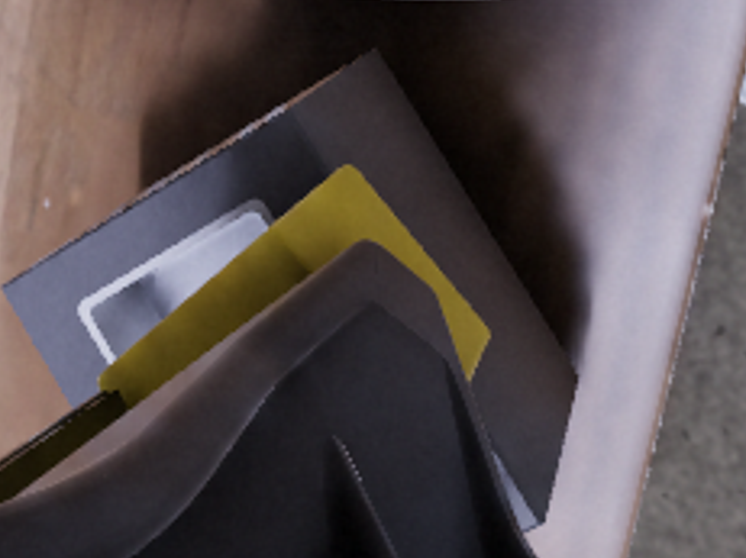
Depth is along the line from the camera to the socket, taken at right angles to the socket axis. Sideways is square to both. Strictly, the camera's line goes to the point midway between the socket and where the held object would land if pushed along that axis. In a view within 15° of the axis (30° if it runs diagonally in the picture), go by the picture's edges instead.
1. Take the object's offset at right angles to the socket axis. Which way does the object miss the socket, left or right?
right
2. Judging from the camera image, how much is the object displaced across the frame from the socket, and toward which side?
7.2 mm toward the right
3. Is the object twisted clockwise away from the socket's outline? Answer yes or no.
No
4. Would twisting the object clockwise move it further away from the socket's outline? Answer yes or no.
No
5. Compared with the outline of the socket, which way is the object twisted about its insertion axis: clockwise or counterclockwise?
It's twisted counterclockwise.
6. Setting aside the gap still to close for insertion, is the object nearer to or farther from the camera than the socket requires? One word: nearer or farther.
nearer
